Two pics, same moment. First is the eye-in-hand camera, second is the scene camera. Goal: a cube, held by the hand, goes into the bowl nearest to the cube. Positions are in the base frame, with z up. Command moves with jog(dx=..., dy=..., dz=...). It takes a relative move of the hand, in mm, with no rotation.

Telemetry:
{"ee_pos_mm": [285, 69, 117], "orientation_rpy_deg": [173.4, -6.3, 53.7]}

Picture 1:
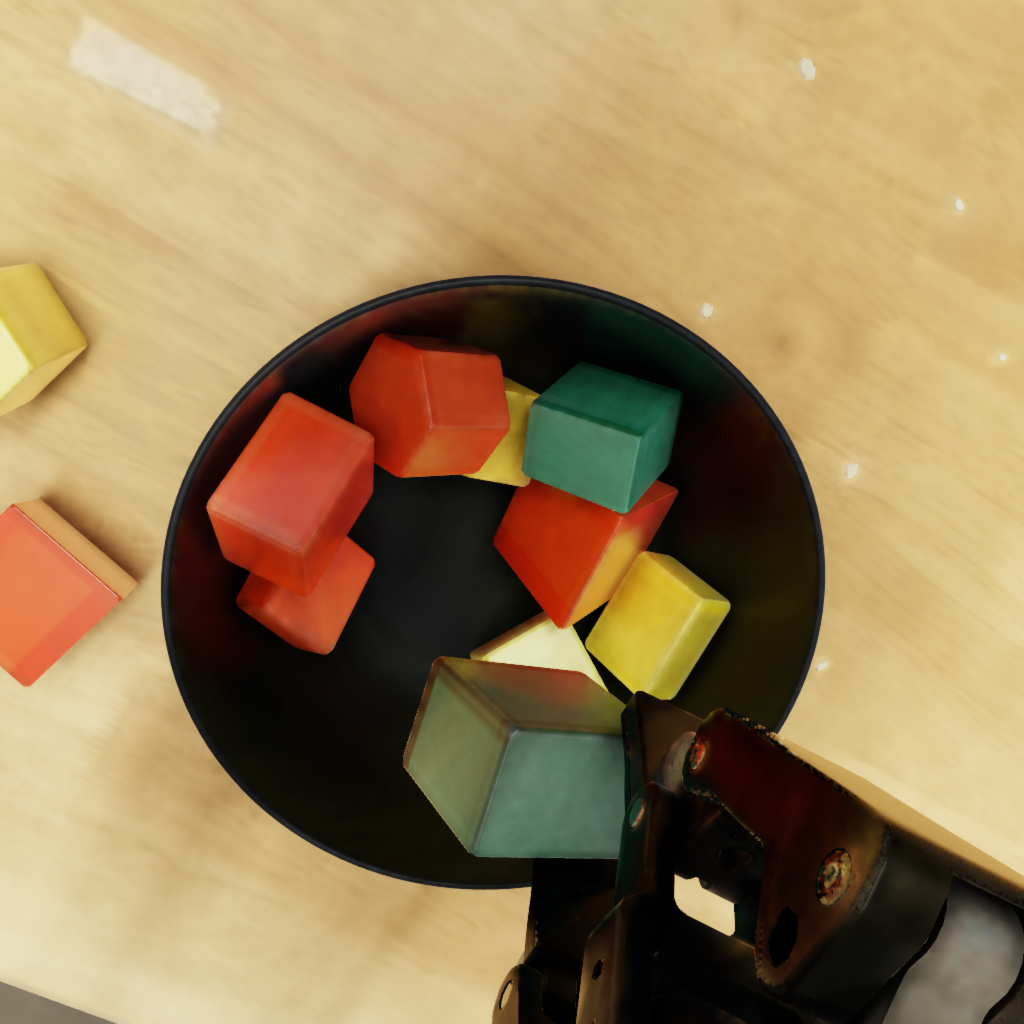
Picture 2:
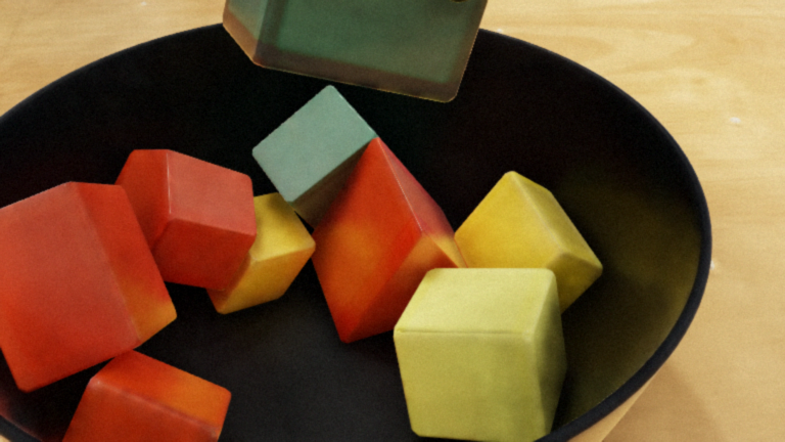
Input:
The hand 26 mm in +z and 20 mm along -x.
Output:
jog(dx=-20, dy=0, dz=26)

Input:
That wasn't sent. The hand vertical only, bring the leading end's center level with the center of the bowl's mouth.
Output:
jog(dx=0, dy=0, dz=-30)

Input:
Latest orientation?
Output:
[173.4, -6.3, 53.7]
